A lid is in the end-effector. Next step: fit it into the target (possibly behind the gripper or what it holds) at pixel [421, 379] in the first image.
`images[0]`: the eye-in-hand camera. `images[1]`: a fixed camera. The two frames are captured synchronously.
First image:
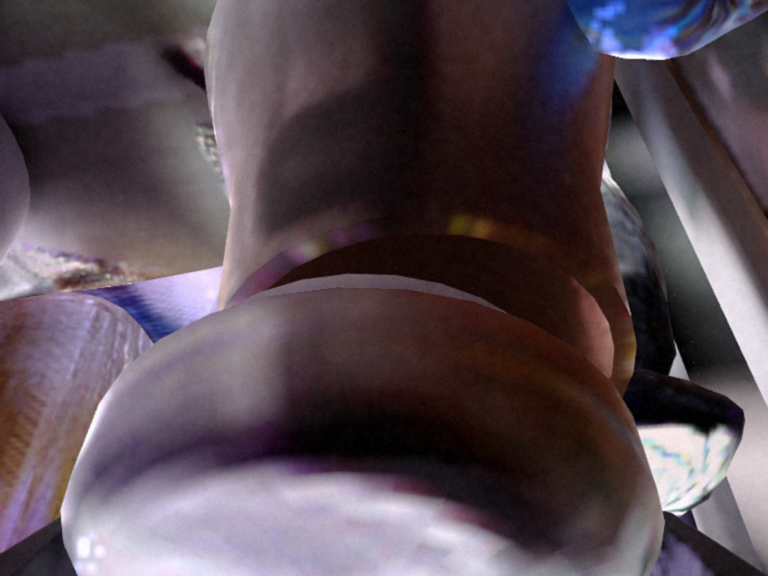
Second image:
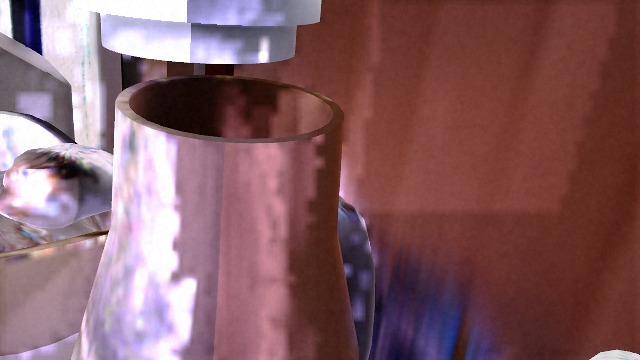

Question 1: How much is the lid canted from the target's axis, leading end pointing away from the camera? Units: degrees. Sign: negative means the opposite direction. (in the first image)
+4

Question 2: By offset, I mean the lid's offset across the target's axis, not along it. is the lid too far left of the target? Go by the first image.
yes

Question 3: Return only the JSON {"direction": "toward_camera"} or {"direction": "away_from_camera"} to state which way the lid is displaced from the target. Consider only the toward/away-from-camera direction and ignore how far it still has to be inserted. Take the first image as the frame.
{"direction": "toward_camera"}

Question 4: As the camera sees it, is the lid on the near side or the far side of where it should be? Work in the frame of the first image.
the near side

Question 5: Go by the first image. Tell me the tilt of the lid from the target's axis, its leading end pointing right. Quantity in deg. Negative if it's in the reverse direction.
0
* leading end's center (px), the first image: (366, 429)
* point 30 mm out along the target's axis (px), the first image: (428, 523)
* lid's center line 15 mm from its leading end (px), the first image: (365, 508)
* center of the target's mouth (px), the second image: (233, 103)
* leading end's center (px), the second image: (201, 47)
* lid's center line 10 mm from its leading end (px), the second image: (201, 17)
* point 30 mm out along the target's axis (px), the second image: (237, 18)
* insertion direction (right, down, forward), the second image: [-0.11, 0.91, 0.40]
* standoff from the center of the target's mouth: 18.1 mm
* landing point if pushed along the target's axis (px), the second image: (200, 96)
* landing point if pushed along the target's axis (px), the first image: (368, 347)

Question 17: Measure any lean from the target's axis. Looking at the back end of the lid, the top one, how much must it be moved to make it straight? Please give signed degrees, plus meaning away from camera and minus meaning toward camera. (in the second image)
-4°

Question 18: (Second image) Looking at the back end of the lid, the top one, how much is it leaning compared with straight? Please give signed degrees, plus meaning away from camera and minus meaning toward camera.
+4°

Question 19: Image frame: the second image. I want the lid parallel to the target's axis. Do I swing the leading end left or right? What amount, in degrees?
1° left

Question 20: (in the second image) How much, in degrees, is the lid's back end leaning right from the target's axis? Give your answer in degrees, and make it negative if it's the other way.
-1
